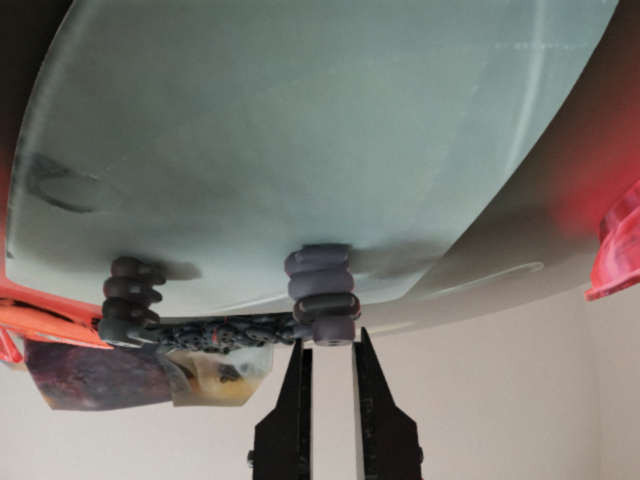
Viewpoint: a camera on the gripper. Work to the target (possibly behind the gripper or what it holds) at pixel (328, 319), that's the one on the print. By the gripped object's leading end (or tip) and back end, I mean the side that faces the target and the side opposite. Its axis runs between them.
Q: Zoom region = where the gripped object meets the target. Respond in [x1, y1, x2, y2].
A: [260, 240, 410, 390]
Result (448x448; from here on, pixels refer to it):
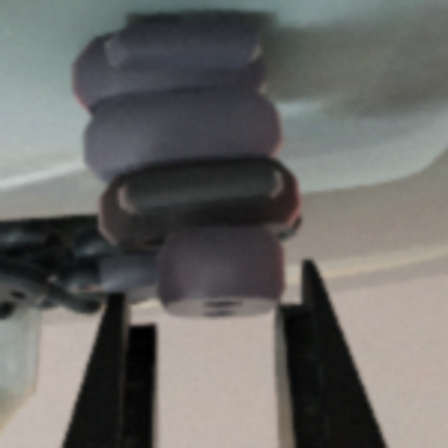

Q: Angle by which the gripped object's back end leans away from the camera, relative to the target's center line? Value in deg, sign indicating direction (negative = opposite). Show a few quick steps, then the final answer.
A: If it were straight, the gripped object would be seen about 81° from end-on
It's seen about 79° from end-on
Its back end leans 81 - 79 = 2° towards the camera, so its leading end points away from the camera
Final answer: -2

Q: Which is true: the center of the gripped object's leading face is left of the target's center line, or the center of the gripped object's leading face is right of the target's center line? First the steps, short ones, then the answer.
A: Leading end at (219, 244), target at (203, 237)
Gap along the axis ≈ 0.9 mm
Pushed straight on, it lands at (218, 236)
Its miss has a component of 15.0 px right
Scale that way ≈ 9.19 px/mm
Offset = 15.0 / 9.19 = 1.6 mm
Final answer: right

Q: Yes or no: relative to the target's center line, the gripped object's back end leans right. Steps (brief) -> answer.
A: Leading end at (219, 244)
10 mm back along its center line: (221, 334)
If it were straight, that would be at (229, 334)
The difference has a component of 8.4 px left
At about 9.45 px/mm, that's 8.4 / 9.45 = 0.9 mm
Its back end leans asin(0.9 / 10) = 5° that way, so its leading end points right
Final answer: no
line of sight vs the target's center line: 81°
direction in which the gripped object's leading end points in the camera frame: [-0.01, -0.89, 0.46]
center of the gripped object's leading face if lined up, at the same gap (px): (204, 245)
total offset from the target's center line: 1.6 mm
